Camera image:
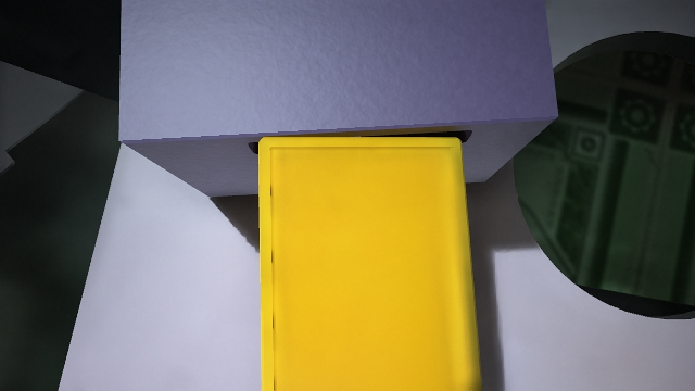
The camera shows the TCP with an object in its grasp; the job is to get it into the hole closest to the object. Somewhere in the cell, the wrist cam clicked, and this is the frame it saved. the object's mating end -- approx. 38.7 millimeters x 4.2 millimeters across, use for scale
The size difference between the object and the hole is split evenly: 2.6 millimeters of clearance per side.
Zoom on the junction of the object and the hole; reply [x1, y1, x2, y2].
[190, 0, 580, 390]
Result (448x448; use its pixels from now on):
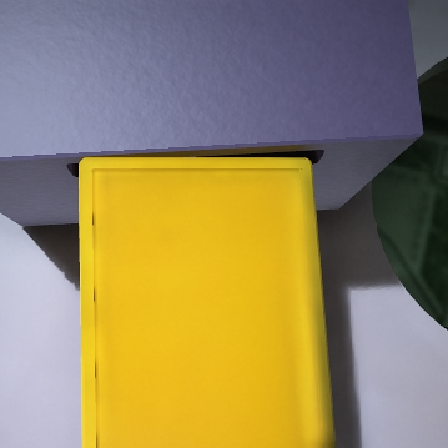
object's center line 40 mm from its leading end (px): (206, 406)
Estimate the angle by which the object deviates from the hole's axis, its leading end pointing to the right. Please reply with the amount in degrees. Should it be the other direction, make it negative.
0.6
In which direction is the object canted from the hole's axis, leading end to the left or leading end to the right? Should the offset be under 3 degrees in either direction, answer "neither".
neither
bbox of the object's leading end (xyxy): [77, 152, 312, 162]
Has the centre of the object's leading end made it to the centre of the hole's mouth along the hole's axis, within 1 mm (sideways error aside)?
yes
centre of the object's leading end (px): (195, 157)
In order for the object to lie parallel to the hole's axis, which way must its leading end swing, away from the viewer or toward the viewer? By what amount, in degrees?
toward, 0.5 degrees
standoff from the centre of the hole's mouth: 0.3 mm
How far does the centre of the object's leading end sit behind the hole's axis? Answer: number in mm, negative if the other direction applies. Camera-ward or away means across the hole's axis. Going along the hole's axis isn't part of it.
-5.1
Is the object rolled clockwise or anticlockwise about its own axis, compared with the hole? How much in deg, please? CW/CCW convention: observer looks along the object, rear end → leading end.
clockwise, 6.3 degrees
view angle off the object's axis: 73.9 degrees
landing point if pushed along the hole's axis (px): (195, 155)
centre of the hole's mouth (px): (195, 164)
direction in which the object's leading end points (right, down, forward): [-0.04, -0.98, 0.18]
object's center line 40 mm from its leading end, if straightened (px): (209, 406)
